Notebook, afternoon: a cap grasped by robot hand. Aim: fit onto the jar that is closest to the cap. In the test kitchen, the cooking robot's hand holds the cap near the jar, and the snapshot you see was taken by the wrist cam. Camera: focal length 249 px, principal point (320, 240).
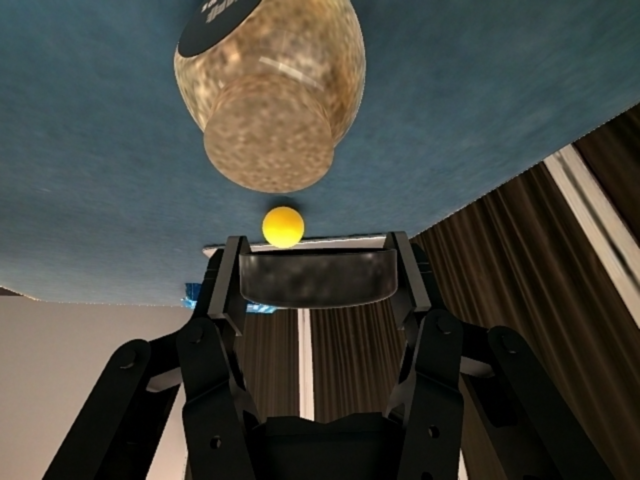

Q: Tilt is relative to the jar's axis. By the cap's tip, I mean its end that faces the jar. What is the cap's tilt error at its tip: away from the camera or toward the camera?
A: The tip is off by 25° toward the camera.
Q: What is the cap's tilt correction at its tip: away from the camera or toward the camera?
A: The tip needs 25° away from the camera.
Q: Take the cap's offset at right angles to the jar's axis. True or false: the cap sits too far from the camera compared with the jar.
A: True
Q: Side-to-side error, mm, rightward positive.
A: 19.5 mm
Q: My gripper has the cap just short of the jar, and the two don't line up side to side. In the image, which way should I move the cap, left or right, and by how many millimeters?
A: Left, 19.5 mm
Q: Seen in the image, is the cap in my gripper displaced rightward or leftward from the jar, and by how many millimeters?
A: Rightward, 19.5 mm
